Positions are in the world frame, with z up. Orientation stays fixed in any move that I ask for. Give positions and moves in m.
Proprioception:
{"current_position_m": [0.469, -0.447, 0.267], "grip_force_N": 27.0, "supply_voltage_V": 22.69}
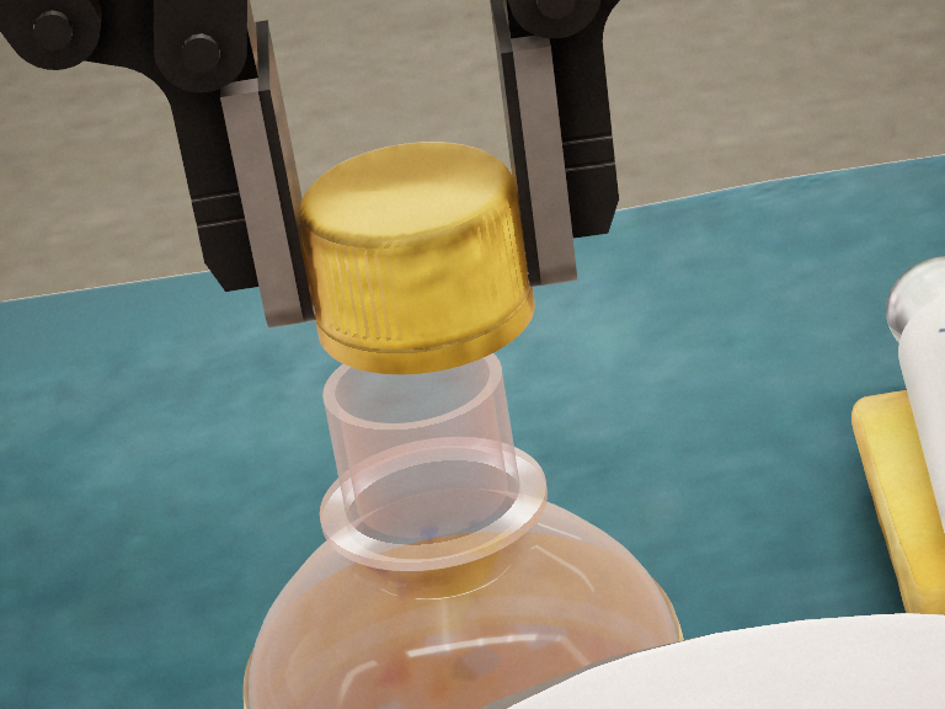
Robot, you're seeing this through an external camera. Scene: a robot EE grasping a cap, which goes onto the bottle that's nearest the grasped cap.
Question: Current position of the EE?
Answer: [0.469, -0.447, 0.267]

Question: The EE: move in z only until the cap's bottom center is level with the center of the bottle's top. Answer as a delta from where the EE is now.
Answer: [0.000, 0.000, -0.007]
